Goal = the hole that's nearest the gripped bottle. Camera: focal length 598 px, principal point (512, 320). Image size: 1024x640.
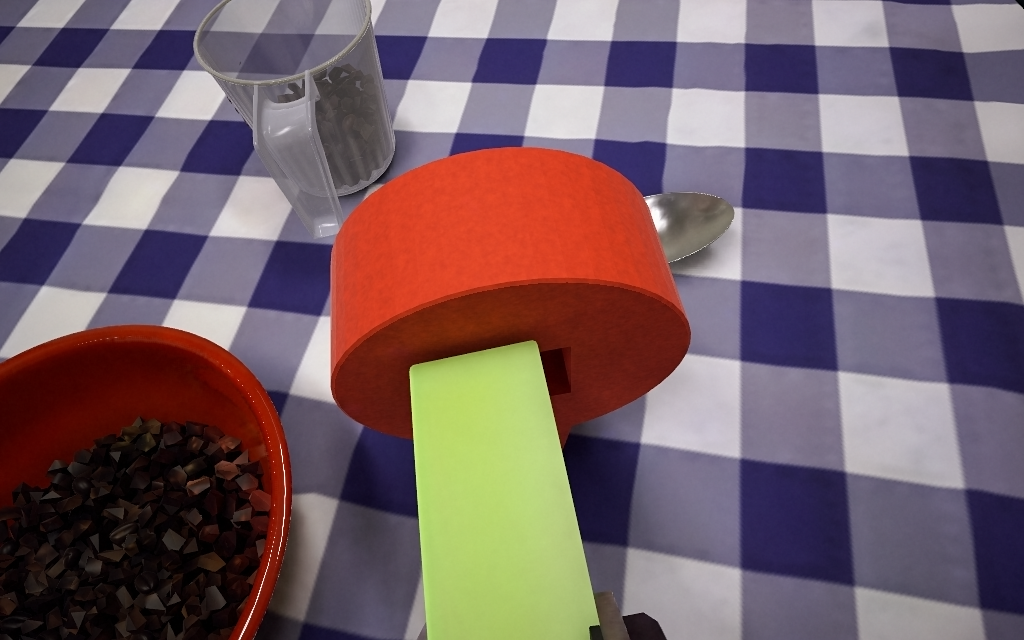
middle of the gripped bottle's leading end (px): (482, 377)
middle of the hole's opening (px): (515, 381)
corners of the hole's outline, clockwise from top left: (448, 368), (570, 346), (571, 392), (467, 411)
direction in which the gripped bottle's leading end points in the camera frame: [-0.16, -0.80, 0.58]
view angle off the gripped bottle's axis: 60 degrees
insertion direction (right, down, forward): [-0.15, -0.85, 0.50]
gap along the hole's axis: 3.1 mm
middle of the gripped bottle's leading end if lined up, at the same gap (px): (516, 391)
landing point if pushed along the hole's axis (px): (480, 367)
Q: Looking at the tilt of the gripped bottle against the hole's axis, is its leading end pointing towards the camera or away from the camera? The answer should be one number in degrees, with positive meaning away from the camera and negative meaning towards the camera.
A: 5
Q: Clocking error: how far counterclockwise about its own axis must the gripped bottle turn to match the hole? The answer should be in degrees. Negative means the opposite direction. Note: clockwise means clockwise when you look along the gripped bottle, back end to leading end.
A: 0
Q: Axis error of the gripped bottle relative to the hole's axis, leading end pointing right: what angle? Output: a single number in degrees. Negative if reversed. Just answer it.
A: -1
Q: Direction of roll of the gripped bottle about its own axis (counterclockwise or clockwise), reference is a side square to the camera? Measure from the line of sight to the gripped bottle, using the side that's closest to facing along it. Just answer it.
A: counterclockwise
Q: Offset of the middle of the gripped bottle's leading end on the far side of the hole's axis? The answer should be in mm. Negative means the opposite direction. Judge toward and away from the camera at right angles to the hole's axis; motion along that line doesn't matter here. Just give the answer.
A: -12.5
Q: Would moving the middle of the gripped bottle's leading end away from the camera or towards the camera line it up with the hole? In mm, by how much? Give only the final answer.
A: away, 12.5 mm
